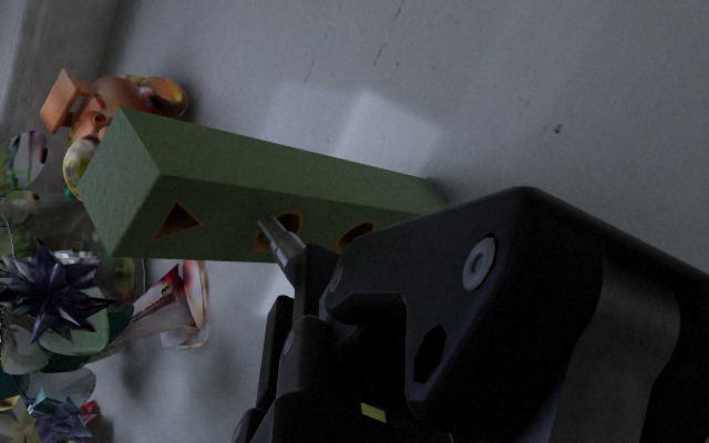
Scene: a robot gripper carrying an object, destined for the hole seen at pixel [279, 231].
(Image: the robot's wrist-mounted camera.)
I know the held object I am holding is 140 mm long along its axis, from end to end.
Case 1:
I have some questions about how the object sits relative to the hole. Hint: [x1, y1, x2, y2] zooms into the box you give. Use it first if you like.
[120, 90, 330, 300]
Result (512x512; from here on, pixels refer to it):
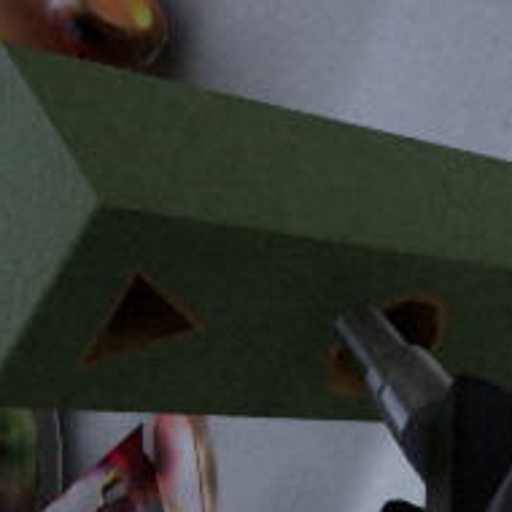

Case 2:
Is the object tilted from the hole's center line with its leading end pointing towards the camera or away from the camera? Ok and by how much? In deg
12° away

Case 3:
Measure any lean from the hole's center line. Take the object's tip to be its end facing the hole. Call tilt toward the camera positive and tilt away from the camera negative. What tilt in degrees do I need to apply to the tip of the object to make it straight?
+12°

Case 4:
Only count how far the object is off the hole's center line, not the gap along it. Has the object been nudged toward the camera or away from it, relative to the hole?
Toward it

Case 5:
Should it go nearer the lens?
No
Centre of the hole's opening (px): [388, 345]
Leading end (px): [356, 322]
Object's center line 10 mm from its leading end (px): [393, 369]
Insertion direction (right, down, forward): [-0.54, -0.67, 0.50]
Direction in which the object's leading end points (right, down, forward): [-0.51, -0.54, 0.67]
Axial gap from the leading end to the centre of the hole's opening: 6 mm
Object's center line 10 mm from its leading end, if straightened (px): [397, 380]
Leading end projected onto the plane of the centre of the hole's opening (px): [333, 289]
